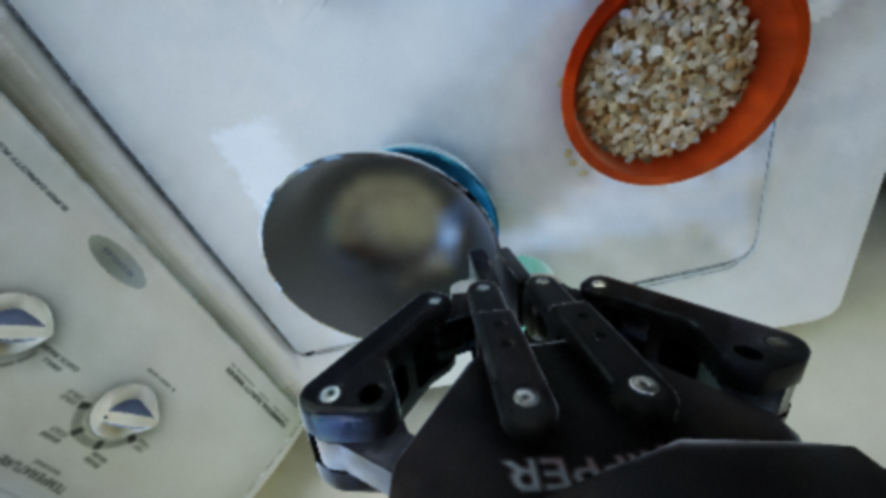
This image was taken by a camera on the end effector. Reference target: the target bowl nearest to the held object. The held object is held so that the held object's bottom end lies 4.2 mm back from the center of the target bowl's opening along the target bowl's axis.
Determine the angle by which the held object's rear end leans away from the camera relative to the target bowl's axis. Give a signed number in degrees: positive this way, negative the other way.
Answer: 0

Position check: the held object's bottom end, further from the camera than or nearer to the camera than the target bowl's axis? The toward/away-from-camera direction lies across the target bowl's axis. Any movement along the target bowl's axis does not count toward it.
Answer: nearer

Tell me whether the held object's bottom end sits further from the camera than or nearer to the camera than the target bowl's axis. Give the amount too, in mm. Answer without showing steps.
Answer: nearer, 8 mm

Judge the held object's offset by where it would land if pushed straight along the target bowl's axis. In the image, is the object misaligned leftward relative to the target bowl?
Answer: Yes

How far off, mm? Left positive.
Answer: 14 mm
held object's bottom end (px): (393, 219)
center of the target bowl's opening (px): (412, 232)
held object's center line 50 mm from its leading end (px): (379, 267)
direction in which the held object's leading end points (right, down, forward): [0.02, -0.55, 0.83]
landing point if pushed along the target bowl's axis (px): (394, 216)
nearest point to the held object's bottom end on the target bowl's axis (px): (411, 235)
